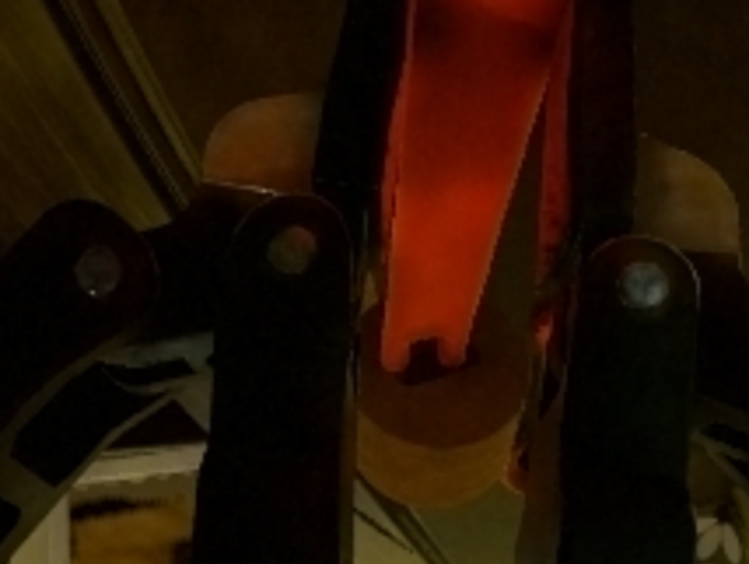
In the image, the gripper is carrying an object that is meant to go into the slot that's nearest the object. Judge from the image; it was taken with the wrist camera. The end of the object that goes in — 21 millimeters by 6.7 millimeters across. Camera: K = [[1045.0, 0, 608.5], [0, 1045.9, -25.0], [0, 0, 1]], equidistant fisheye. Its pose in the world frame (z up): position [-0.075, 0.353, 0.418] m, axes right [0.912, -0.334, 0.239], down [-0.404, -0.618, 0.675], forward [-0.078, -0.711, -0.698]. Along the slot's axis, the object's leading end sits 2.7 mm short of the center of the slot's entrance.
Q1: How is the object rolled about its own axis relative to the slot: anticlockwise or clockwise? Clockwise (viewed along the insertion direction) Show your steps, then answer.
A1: Across its leading end, its midline runs from (381, 362) to (462, 354)
Matched to the slot, that would run from (383, 371) to (460, 345)
So it's rolled about 14° clockwise
So: Clockwise
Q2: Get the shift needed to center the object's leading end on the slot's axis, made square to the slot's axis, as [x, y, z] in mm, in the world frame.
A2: [3.5, -2.1, 0.4]
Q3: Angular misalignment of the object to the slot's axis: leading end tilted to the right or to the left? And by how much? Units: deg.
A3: 1° left
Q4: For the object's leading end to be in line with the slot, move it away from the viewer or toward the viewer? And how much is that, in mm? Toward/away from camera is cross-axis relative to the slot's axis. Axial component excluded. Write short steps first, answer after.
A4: Leading end at (422, 358), slot at (437, 363)
Gap along the axis ≈ 2.7 mm
Pushed straight in, it lands at (421, 363)
Its miss has a component of 2.1 px toward the viewer
Scale that way ≈ 3.48 px/mm
Offset = 2.1 / 3.48 = 0.6 mm
So: 0.6 mm away
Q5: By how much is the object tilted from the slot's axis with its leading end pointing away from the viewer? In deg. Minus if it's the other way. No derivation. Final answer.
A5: 9
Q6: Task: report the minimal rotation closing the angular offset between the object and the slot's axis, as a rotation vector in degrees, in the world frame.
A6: [-8, 5, -1]
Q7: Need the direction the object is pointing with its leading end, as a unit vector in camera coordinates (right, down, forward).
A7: [-0.21, 0.62, 0.76]
